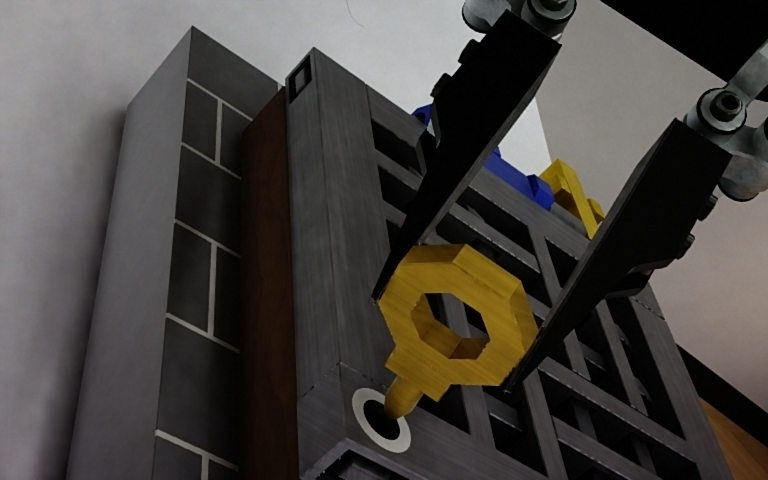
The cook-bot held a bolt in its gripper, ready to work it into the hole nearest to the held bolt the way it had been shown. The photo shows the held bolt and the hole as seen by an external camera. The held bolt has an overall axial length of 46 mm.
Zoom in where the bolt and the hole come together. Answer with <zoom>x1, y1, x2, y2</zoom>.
<zoom>350, 270, 560, 480</zoom>
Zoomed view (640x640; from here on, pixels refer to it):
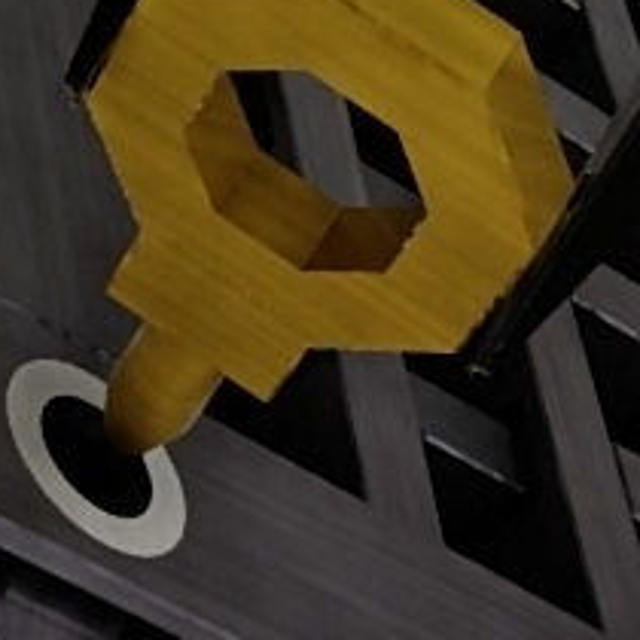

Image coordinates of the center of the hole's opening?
(96, 456)

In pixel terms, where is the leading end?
(129, 431)

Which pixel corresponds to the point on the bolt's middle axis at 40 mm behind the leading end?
(377, 63)

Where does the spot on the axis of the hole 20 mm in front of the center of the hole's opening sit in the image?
(307, 272)

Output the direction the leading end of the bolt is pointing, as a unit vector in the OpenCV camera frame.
[-0.34, 0.62, 0.71]

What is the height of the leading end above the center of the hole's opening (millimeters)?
3.0 mm

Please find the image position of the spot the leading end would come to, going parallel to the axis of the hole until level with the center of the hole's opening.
(99, 457)

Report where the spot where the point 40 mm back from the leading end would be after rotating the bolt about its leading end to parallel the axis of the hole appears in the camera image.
(574, 43)

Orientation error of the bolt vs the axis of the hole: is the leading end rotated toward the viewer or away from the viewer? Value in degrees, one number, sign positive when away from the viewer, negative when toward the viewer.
23

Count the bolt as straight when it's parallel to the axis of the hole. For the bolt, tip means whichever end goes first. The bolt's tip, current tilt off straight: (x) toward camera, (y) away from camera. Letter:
y

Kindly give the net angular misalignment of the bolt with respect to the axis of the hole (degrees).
25 degrees
